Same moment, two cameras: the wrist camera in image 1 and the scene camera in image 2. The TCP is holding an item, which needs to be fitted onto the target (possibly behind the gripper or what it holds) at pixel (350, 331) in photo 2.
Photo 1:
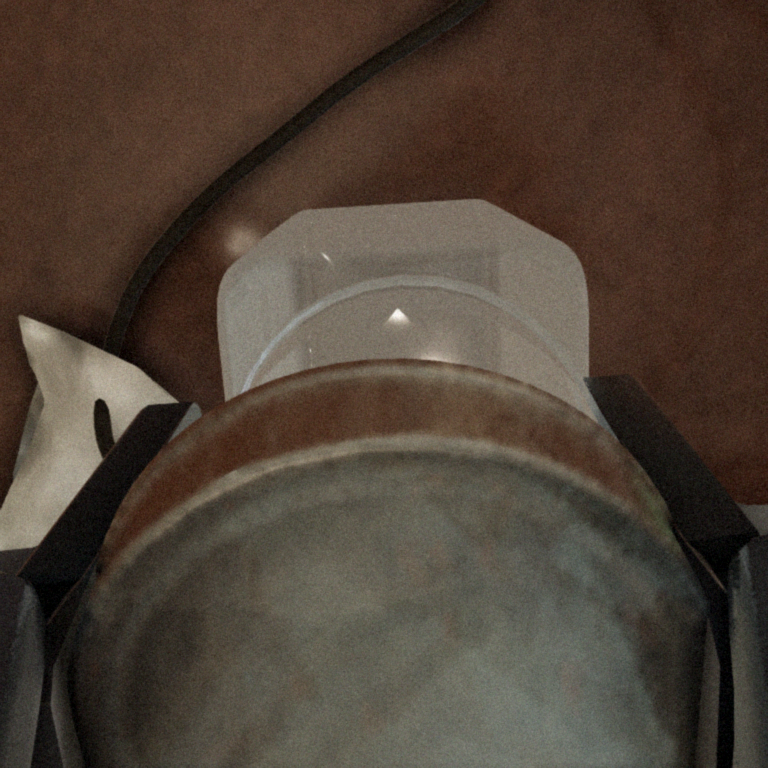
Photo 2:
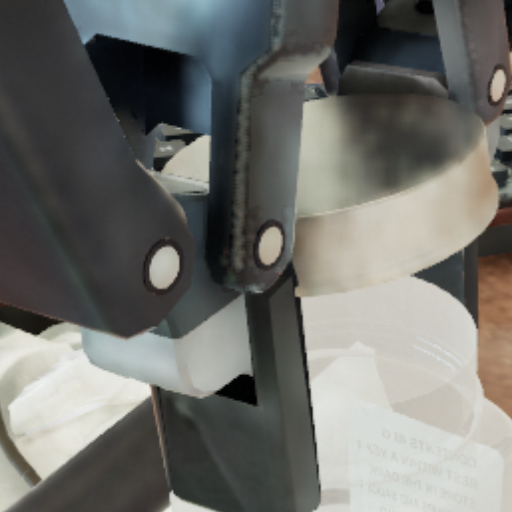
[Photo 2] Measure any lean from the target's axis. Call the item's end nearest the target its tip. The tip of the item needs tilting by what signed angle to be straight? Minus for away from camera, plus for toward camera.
-5°

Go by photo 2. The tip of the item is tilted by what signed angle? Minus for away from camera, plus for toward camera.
+5°
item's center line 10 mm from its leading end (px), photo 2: (320, 153)
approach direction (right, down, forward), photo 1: [0.02, -0.25, 0.97]
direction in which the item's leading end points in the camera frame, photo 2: [0.16, 0.83, 0.54]
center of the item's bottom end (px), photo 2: (334, 223)
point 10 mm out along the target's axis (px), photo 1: (414, 548)

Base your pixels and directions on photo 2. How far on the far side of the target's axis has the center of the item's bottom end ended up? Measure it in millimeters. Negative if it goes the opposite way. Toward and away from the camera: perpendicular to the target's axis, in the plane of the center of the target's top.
3.9

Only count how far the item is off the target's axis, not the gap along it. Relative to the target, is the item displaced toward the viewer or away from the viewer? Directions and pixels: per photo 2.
Away from the viewer
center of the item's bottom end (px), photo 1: (391, 623)
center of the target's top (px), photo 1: (413, 502)
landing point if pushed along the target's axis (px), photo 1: (393, 542)
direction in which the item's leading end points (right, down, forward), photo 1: [-0.01, -0.43, 0.90]
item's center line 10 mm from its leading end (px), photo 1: (393, 722)
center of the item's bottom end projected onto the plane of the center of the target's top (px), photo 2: (335, 316)

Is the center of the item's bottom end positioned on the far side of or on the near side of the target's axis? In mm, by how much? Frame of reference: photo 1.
4.0 mm to the far side
